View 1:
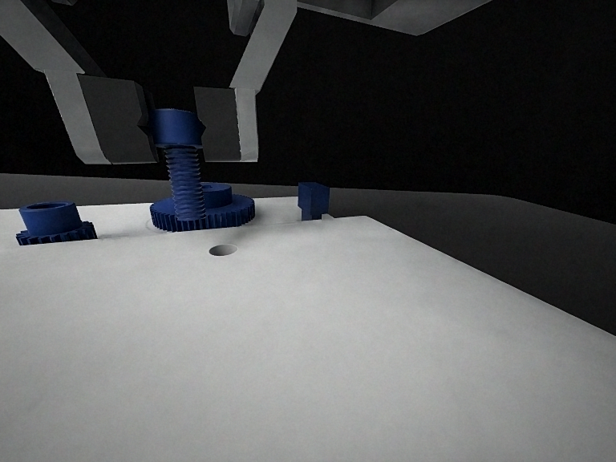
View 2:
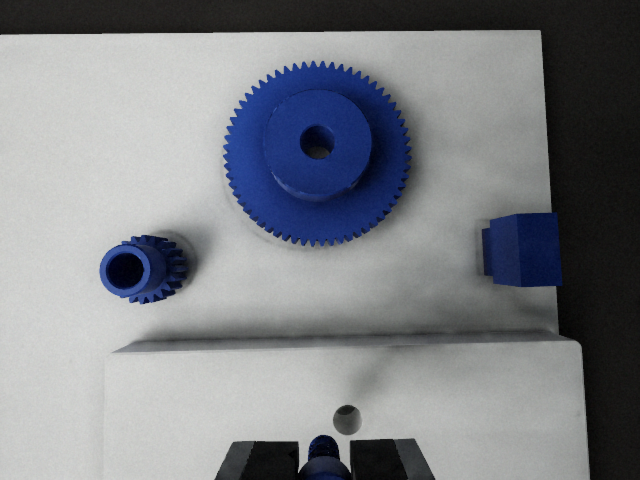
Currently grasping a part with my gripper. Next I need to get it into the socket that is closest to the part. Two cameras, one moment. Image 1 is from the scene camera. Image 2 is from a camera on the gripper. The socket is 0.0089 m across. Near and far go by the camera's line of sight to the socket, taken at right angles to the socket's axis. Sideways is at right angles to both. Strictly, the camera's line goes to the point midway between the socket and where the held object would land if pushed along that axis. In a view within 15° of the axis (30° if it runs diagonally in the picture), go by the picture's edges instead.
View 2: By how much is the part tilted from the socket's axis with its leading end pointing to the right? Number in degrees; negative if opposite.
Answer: 0.1

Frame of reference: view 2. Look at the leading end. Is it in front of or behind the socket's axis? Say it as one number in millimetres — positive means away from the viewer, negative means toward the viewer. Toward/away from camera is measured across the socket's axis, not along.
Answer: 1.3

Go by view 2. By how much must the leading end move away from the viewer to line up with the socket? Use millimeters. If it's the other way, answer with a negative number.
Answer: -1.3

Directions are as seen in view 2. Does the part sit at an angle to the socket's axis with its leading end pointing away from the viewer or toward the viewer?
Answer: Away

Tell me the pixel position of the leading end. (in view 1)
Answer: [191, 218]

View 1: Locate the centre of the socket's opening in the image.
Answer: [223, 249]

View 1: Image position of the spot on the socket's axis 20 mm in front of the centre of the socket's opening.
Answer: [217, 191]

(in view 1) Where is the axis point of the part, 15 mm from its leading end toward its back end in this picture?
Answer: [183, 166]

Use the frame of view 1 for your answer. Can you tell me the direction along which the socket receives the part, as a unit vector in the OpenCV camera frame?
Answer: [-0.04, 0.93, 0.36]

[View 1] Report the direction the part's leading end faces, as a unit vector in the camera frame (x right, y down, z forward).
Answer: [0.02, 0.97, 0.25]

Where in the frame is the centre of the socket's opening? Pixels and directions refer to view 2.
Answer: [347, 420]

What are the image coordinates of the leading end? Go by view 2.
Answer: [323, 450]

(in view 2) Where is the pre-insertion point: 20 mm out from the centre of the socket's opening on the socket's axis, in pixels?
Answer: [355, 455]

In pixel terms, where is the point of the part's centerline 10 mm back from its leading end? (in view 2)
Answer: [324, 466]

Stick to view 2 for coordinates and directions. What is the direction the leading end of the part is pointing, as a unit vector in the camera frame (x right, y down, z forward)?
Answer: [0.00, 0.19, 0.98]

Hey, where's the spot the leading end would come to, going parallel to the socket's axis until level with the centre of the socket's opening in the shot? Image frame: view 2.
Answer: [322, 428]

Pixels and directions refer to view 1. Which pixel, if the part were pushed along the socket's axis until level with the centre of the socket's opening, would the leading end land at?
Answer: [197, 255]
